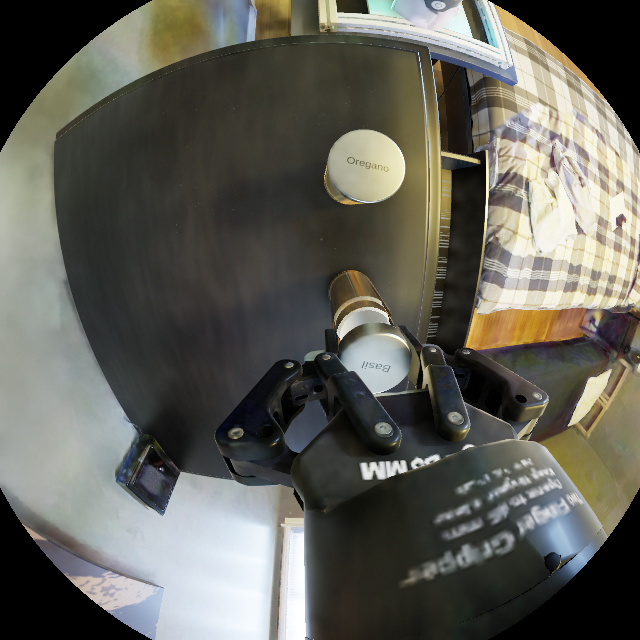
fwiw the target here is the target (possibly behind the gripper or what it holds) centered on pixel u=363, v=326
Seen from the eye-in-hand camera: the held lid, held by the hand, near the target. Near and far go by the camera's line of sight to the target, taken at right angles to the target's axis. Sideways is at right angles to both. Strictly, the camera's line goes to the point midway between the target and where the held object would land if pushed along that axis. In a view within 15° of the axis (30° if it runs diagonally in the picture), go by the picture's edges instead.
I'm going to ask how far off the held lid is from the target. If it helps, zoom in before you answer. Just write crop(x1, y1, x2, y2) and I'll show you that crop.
crop(300, 250, 420, 370)
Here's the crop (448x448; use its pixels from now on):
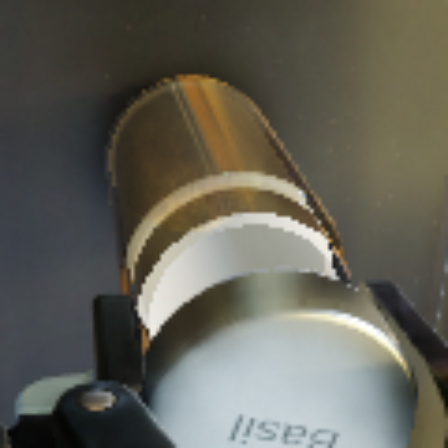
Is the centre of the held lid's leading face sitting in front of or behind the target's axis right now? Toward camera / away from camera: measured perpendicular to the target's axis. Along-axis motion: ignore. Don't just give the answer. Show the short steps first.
Leading end at (267, 385), target at (236, 284)
Gap along the axis ≈ 28.9 mm
Pushed straight on, it lands at (239, 302)
Its miss has a component of 18.0 px away from the viewer
Scale that way ≈ 4.56 px/mm
Offset = 18.0 / 4.56 = 3.9 mm
=> Behind
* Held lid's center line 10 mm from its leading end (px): (279, 421)
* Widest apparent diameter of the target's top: 222 px
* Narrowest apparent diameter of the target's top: 194 px
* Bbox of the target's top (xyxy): [123, 178, 344, 379]
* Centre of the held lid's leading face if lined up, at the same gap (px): (264, 365)
